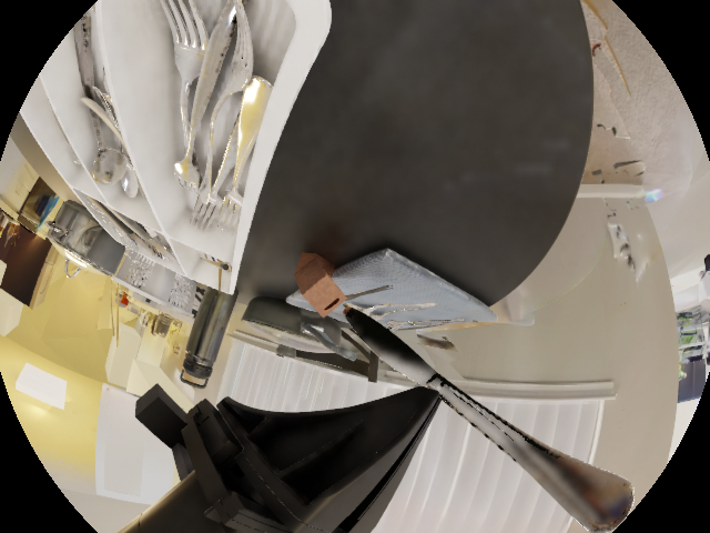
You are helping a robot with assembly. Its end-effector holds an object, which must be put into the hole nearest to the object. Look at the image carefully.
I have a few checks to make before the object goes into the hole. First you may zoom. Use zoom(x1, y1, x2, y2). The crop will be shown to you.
zoom(300, 260, 420, 380)
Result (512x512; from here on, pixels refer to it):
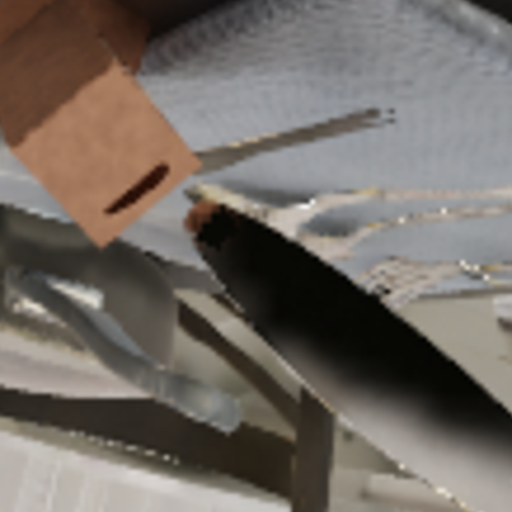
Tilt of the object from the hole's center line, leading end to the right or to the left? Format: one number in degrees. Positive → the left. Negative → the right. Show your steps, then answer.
Leading end at x=192, y=208
50 mm back along its center line: x=314, y=313
If it were straight, that would be at x=285, y=338
The difference has a component of 30.2 px to the right
At about 5.78 px/mm, that's 30.2 / 5.78 = 5.2 mm
Its back end leans asin(5.2 / 50) = 6° that way, so its leading end points to the left
Answer: 6
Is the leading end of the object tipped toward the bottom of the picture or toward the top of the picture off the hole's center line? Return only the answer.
Down
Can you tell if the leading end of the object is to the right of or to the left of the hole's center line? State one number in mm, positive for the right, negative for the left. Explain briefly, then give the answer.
Leading end at x=192, y=208, hole at x=137, y=191
Gap along the axis ≈ 30.1 mm
Pushed straight in, it lands at x=152, y=151
Its miss has a component of 15.9 px to the right
Scale that way ≈ 4.28 px/mm
Offset = 15.9 / 4.28 = 3.7 mm
Answer: 3.7
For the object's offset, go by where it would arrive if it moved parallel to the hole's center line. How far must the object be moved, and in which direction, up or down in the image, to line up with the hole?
9.5 mm down
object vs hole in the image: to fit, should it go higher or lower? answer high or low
low
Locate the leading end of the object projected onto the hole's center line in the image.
x=175, y=252
